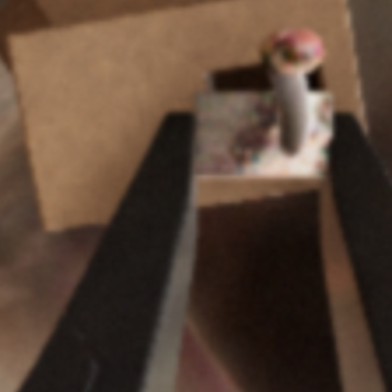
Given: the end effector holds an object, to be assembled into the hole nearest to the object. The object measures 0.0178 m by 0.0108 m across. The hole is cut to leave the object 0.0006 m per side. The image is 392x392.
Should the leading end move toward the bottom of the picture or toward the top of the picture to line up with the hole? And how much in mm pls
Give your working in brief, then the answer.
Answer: Leading end at (259, 139), hole at (267, 99)
Gap along the axis ≈ 24.6 mm
Pushed straight in, it lands at (259, 117)
Its miss has a component of 18.1 px toward the bottom of the picture
Scale that way ≈ 6.12 px/mm
Offset = 18.1 / 6.12 = 3.0 mm
So: 3.0 mm up

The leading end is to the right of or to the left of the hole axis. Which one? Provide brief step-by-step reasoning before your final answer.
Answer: Leading end at (259, 139), hole at (267, 99)
Gap along the axis ≈ 24.6 mm
Pushed straight in, it lands at (259, 117)
Its miss has a component of 8.4 px to the left
Scale that way ≈ 6.17 px/mm
Offset = 8.4 / 6.17 = 1.4 mm
So: Left

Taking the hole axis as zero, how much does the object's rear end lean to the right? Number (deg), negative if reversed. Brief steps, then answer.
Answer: Leading end at (259, 139)
50 mm back along its center line: (291, 97)
If it were straight, that would be at (260, 219)
The difference has a component of 29.5 px to the right
At about 11.13 px/mm, that's 29.5 / 11.13 = 2.7 mm
Its rear end leans asin(2.7 / 50) = 3° that way, so its leading end points to the left
So: 3

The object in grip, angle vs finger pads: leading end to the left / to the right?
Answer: Left

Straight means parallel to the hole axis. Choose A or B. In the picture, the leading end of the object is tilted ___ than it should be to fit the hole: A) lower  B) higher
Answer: A

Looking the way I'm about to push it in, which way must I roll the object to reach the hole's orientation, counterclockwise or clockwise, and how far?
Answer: Counterclockwise, 10°.
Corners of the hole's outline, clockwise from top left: (203, 72), (320, 53), (331, 125), (216, 144)
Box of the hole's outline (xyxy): [203, 53, 331, 144]
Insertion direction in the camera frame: [0.06, -0.14, 0.99]
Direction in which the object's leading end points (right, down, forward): [0.01, 0.08, 1.00]
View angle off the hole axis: 6°
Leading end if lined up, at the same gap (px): (269, 118)
